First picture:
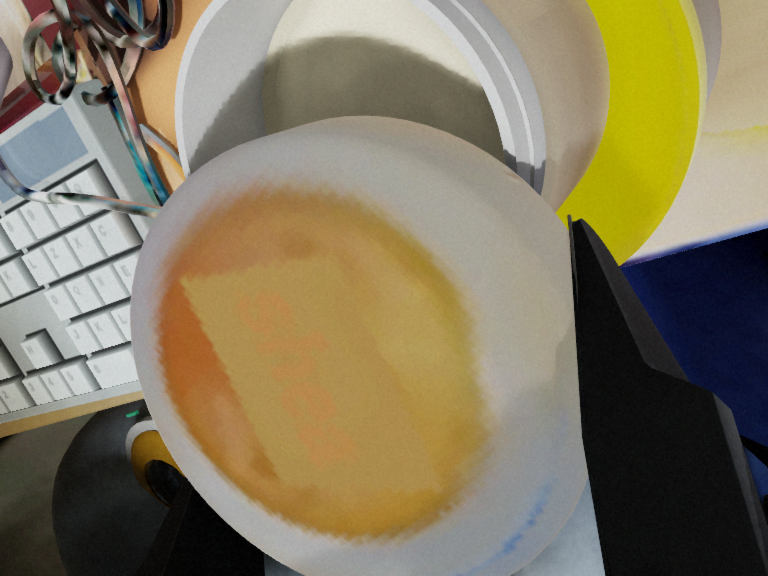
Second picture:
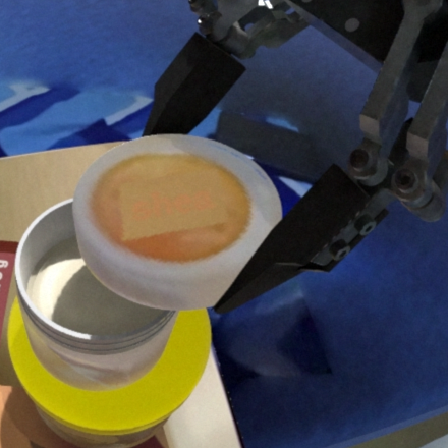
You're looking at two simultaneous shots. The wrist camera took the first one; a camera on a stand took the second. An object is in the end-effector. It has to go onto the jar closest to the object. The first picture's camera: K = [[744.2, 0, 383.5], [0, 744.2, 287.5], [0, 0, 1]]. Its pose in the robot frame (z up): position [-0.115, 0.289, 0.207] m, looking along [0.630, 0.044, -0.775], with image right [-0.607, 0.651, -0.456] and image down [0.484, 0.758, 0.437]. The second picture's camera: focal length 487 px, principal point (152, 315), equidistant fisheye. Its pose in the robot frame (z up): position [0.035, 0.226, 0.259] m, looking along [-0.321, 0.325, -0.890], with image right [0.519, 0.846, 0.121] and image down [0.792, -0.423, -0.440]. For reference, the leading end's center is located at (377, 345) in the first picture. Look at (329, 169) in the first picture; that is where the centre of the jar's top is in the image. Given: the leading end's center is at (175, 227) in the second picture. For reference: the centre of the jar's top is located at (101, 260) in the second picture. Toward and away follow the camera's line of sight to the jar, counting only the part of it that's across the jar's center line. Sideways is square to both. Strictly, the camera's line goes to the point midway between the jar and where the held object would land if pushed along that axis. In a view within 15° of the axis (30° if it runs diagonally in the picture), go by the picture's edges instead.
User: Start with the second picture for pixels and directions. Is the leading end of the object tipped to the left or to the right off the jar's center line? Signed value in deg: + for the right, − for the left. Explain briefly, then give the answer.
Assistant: Leading end at (175, 227)
10 mm back along its center line: (177, 207)
If it were straight, that would be at (180, 210)
The difference has a component of 3.6 px to the left
At about 3.0 px/mm, that's 3.6 / 3.0 = 1.2 mm
Its back end leans asin(1.2 / 10) = 7° that way, so its leading end points to the right
Answer: 7
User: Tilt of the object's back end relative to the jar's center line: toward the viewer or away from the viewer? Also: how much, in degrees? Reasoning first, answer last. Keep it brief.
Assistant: If it were straight, the object would be seen about 38° from end-on
It's seen about 43° from end-on
Its back end leans 43 - 38 = 5° away from the viewer, so its leading end points toward the viewer
Answer: 5° away
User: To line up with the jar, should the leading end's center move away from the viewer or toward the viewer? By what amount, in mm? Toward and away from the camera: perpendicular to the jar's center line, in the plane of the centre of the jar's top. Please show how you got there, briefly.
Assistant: The second picture: leading end at (175, 227), jar at (101, 260)
The first picture: leading end at (377, 345), jar at (329, 169)
Let g be the gap along the axis, d the offset away from the second picture's camera, and s the offset to the right in the second picture
s ≈ 24.0 mm
In the second picture it looks 12.9 mm out along the axis: 0.54 g + 0.83 d - 0.11 s = 12.9
In the first picture it looks 7.5 mm out along the axis: 0.6 g - 0.71 d + 0.36 s = 7.5
Solving: g = 11.4 mm, d = 11.3 mm
Answer: 11.3 mm toward
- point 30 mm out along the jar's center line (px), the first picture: (207, 243)
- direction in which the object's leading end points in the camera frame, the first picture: [0.39, -0.33, 0.86]
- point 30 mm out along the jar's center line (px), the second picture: (104, 207)
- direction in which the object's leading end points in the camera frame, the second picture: [-0.01, 0.53, 0.85]
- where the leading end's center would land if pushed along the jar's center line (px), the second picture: (170, 246)
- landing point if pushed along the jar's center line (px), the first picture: (410, 310)
